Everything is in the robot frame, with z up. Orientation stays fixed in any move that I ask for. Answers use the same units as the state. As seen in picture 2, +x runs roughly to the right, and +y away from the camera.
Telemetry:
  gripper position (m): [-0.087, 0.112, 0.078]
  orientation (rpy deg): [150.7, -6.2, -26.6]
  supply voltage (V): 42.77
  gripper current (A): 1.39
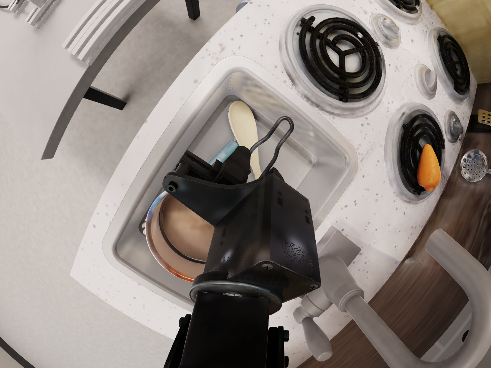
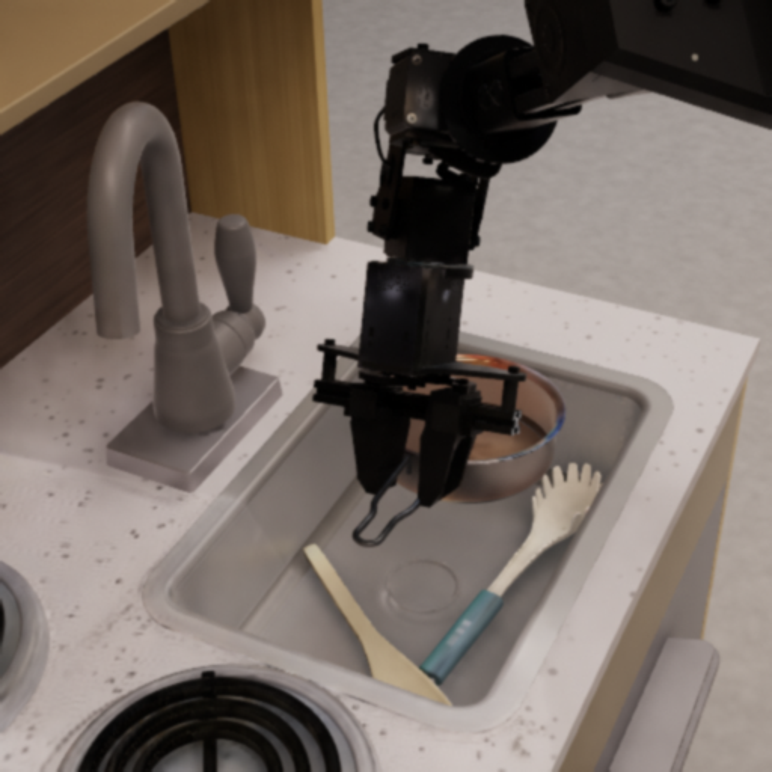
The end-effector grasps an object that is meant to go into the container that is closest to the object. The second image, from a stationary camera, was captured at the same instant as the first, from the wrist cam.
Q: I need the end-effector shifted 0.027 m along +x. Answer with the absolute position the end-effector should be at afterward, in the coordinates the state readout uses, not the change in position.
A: [-0.060, 0.112, 0.078]

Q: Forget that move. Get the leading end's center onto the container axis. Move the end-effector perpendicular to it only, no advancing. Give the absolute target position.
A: [-0.107, 0.102, 0.078]
